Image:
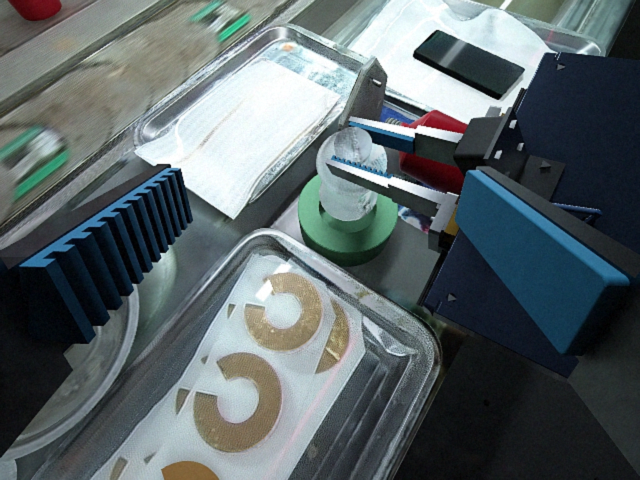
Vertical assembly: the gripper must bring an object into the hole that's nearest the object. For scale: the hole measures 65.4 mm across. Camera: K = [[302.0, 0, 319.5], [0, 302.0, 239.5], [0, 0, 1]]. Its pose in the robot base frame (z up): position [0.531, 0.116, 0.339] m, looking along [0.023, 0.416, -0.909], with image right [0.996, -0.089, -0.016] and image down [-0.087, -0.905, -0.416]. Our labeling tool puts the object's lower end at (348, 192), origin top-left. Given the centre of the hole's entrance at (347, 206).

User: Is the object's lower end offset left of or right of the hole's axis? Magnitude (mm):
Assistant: Left, 1.3 mm
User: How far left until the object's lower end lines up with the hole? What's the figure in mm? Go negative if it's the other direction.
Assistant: -1.3
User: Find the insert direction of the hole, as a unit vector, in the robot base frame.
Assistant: [0.00, 0.00, -1.00]
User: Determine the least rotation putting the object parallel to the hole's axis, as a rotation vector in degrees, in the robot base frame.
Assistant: [-16, 4, 0]
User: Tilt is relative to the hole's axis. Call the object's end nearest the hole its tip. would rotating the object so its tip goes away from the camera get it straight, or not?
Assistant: no
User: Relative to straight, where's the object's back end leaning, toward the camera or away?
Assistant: It's leaning toward the camera.
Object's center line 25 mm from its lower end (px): (349, 184)
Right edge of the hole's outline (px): (376, 210)
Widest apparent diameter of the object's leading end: 58 px
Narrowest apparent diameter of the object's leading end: 56 px
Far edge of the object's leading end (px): (351, 164)
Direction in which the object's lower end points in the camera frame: [0.06, 0.15, 0.99]
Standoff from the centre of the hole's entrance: 27.2 mm
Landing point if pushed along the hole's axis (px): (346, 205)
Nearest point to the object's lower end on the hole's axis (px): (349, 193)
